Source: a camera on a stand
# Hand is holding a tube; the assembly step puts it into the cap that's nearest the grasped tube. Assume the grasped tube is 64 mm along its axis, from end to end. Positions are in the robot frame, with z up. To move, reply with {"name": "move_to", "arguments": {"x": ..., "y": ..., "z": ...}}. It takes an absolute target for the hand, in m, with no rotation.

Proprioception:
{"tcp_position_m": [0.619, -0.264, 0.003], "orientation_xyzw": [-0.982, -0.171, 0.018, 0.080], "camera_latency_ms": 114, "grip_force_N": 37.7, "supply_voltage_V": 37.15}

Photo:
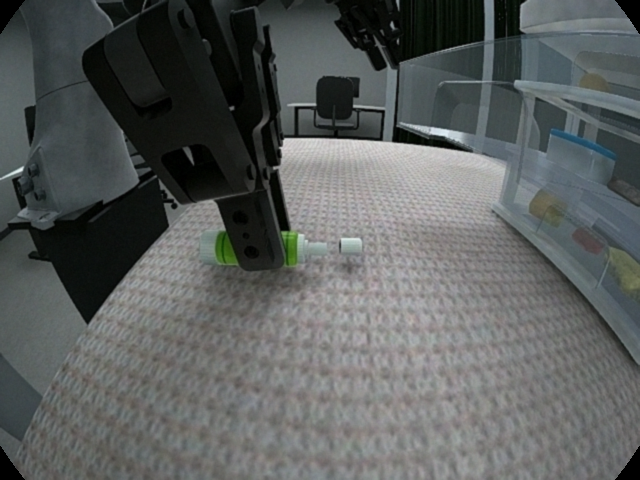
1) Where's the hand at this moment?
[0.619, -0.264, 0.003]
